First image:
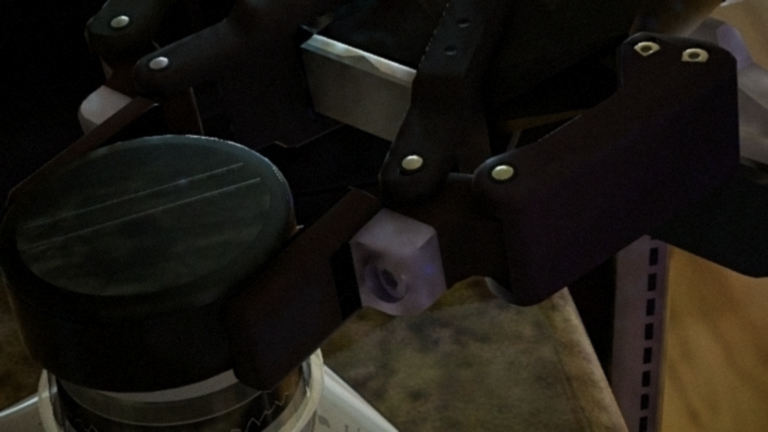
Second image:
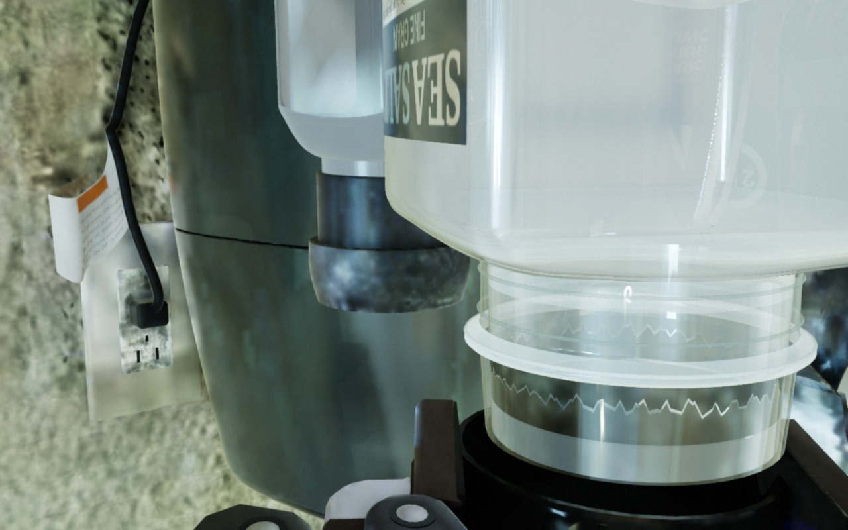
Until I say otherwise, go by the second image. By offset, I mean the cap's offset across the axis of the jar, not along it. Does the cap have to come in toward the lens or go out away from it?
out
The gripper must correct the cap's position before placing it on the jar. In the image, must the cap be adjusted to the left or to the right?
To the right
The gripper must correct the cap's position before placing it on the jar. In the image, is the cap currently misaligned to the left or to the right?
To the left
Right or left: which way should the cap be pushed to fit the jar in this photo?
It should be pushed to the right.
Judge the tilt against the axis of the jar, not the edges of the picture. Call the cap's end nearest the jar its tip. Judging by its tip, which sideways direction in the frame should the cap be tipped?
Left
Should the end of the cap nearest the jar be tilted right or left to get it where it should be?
left
